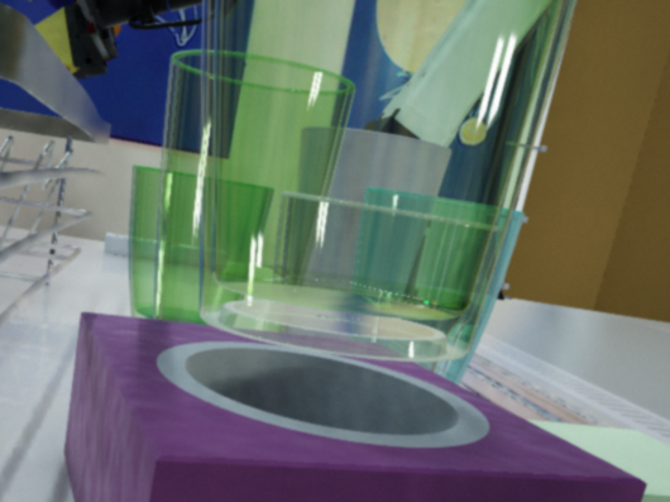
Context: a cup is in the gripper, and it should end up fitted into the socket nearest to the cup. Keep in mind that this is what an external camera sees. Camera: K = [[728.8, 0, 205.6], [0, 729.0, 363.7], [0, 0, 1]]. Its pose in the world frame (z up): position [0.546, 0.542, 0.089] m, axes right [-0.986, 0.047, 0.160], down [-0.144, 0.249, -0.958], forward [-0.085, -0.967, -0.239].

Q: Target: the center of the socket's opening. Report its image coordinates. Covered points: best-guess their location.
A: [318, 384]
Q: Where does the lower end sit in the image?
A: [329, 333]
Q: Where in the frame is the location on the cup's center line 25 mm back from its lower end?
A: [347, 222]
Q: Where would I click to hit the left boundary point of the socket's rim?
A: [187, 357]
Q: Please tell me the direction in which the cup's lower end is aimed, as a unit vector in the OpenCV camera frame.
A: [-0.12, 0.97, 0.20]
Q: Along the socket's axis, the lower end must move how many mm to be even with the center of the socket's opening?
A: 15 mm
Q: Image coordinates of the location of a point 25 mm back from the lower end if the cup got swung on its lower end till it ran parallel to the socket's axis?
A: [352, 223]
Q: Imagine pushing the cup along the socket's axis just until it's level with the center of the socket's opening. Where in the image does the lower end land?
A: [316, 395]
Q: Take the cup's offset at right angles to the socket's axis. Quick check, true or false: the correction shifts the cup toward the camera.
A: False
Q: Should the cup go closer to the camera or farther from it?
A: Farther
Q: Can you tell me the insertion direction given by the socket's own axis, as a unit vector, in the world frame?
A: [0.00, 0.00, -1.00]
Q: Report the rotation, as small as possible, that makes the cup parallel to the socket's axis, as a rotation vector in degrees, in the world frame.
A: [-3, -2, 0]
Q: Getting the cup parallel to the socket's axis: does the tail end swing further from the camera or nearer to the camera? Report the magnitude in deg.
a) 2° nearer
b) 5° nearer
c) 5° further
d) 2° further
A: a
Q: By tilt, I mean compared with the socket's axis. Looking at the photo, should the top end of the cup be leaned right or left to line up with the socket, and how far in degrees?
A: Right, 3°
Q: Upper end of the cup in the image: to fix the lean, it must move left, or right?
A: right
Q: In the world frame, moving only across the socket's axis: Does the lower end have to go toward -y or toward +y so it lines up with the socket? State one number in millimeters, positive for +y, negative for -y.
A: -10
